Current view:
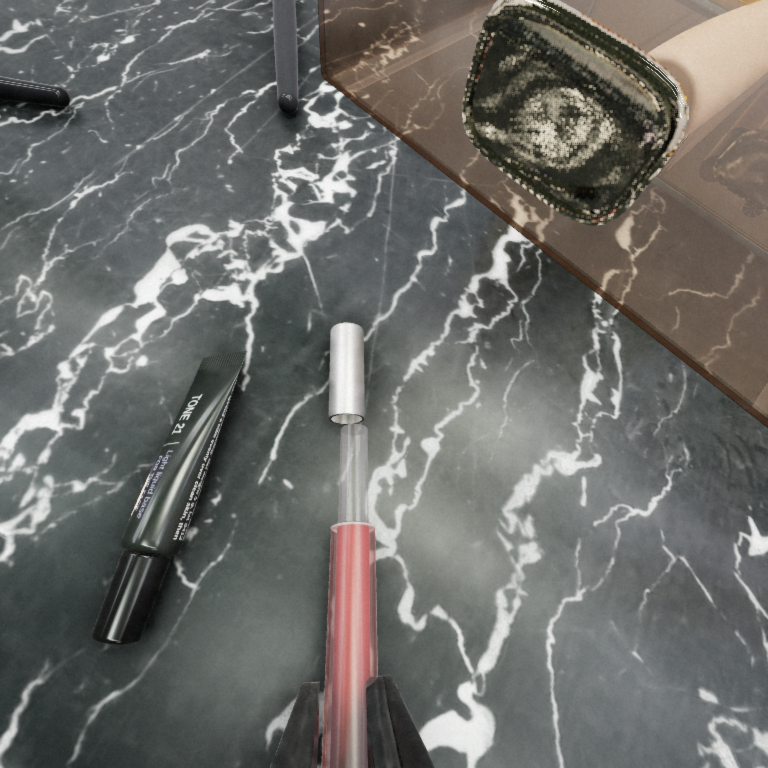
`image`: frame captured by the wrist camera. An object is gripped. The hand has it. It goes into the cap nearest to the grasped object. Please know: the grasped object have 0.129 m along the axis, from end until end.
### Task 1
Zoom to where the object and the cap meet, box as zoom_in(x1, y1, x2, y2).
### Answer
zoom_in(270, 390, 390, 510)
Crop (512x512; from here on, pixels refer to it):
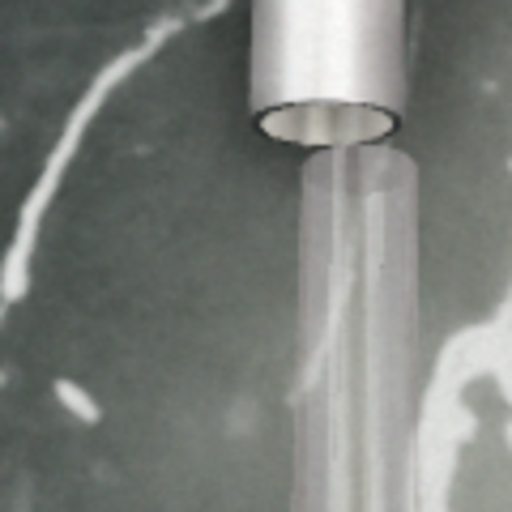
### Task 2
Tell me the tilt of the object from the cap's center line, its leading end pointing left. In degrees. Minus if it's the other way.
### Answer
-1
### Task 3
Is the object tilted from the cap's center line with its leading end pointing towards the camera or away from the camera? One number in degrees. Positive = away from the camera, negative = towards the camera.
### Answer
10
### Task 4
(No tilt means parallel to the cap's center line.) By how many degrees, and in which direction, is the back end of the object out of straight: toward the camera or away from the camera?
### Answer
10°, toward the camera
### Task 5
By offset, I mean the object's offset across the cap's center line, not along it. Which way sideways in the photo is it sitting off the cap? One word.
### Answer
right
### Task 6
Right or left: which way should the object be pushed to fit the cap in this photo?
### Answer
It should be pushed to the left.
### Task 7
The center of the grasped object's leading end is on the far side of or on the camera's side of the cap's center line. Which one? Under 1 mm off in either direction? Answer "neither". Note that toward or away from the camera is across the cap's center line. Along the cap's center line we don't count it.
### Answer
far side
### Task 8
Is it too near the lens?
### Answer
No
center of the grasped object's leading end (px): (359, 169)
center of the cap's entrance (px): (327, 124)
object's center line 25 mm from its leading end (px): (356, 440)
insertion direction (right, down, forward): [-0.03, -0.92, 0.39]
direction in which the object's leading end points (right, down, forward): [-0.03, -0.84, 0.54]
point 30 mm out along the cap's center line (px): (324, 465)
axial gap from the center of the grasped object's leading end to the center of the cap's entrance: 3.5 mm
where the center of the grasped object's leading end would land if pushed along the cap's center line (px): (359, 132)
